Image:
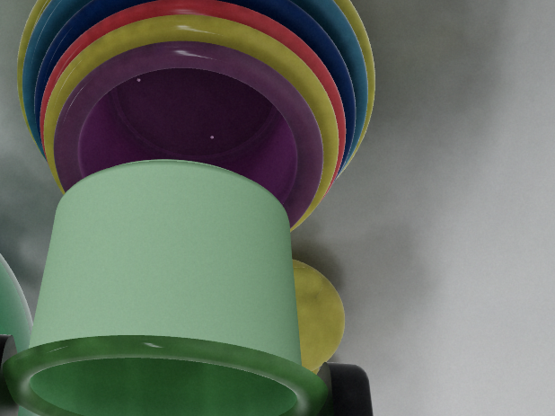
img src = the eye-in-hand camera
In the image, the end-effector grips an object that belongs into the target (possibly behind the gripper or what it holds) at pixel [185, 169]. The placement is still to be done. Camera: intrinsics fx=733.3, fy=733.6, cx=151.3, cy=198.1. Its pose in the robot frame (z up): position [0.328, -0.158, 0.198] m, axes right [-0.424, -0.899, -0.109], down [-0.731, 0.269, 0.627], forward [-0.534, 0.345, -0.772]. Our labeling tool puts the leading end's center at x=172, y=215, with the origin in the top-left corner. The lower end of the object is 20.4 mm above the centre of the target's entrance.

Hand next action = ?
Tilt the object's rear end 4° to the left and 20° toward the viewer, pivoting on its leading end. Shift the object 1.4 mm to the right and 3.7 mm away from the viewer. Then guide it straight in.
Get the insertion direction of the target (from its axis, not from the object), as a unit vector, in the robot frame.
[0.00, 0.00, -1.00]
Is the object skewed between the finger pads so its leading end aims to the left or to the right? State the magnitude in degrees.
0°
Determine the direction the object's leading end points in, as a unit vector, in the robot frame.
[0.33, -0.11, -0.94]
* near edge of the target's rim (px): x=198, y=69
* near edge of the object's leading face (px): x=182, y=154
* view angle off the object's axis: 60°
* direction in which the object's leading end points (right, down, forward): [0.06, -0.86, 0.51]
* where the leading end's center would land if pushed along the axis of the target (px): x=180, y=154
